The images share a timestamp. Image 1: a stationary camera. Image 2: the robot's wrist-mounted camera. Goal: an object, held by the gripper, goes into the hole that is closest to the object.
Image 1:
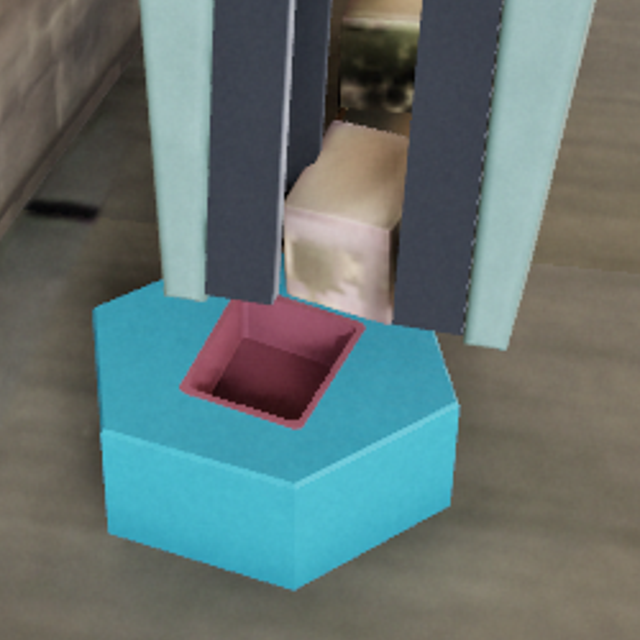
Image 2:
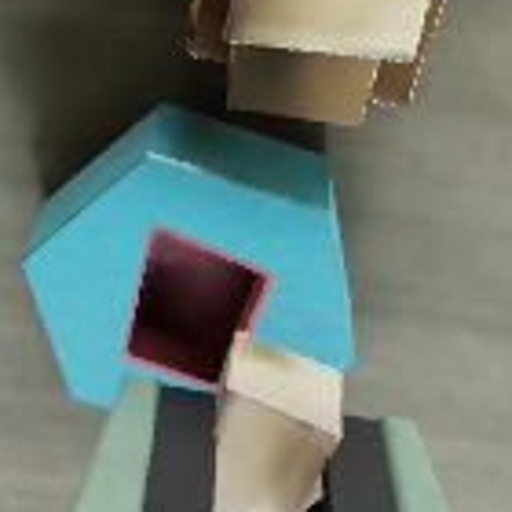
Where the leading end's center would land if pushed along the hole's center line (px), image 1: (356, 370)
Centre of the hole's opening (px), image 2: (189, 312)
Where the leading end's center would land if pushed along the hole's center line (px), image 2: (267, 330)
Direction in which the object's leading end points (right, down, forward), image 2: [0.01, -0.71, 0.70]
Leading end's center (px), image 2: (264, 403)
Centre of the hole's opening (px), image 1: (268, 352)
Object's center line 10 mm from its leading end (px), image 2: (261, 458)
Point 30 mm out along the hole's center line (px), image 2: (167, 459)
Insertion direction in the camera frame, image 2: [0.01, -0.69, 0.72]

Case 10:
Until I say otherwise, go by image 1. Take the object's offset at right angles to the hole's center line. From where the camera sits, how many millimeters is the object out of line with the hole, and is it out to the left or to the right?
11 mm, to the right

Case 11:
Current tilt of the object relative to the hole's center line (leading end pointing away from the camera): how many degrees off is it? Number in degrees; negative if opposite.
2
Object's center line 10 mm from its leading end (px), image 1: (364, 189)
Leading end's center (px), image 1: (361, 261)
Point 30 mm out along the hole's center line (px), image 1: (269, 142)

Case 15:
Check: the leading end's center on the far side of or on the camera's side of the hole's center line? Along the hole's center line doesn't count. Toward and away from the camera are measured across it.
Camera's side

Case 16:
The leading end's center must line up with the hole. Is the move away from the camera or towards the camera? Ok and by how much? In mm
3 mm away
